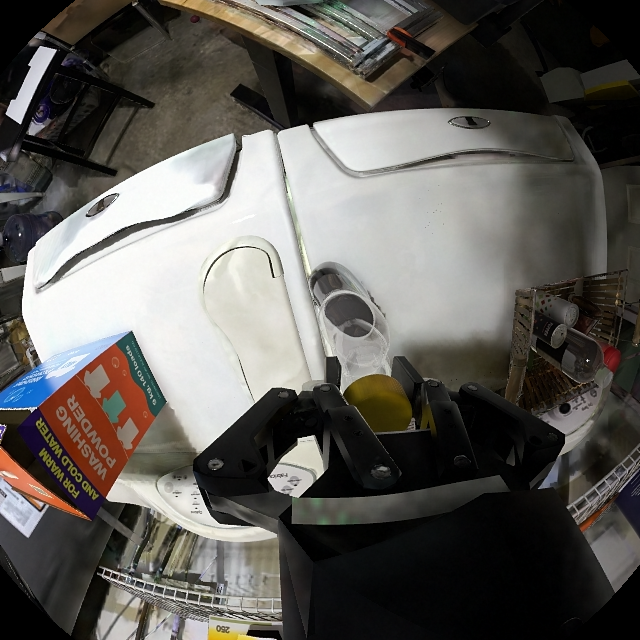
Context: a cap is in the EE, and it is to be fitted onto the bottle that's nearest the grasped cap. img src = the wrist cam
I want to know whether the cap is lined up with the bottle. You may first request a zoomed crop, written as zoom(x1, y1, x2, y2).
zoom(290, 300, 440, 450)
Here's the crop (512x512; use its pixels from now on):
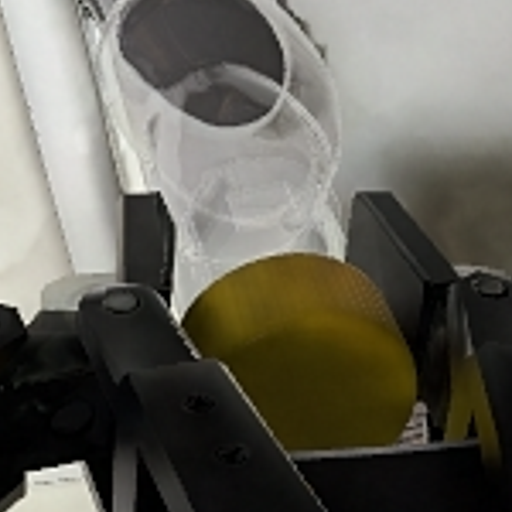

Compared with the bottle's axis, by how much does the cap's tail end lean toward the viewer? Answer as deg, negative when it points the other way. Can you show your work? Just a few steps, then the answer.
Leading end at (282, 348)
10 mm back along its center line: (295, 387)
If it were straight, that would be at (295, 389)
The difference has a component of 1.7 px toward the viewer
At about 5.01 px/mm, that's 1.7 / 5.01 = 0.3 mm
Its tail end leans asin(0.3 / 10) = 2° that way, so its leading end points away from the viewer
Answer: 2

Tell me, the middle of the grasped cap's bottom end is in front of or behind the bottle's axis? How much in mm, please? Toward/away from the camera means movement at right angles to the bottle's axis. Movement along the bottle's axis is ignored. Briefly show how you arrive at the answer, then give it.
Leading end at (282, 348), bottle at (278, 282)
Gap along the axis ≈ 29.6 mm
Pushed straight on, it lands at (251, 249)
Its miss has a component of 39.1 px toward the viewer
Scale that way ≈ 4.47 px/mm
Offset = 39.1 / 4.47 = 8.7 mm
Answer: In front, 8.7 mm
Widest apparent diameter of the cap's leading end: 225 px
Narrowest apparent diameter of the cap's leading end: 175 px
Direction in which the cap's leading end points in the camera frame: [-0.02, -0.32, 0.95]
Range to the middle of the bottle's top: 17.8 cm
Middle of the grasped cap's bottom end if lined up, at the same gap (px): (312, 382)
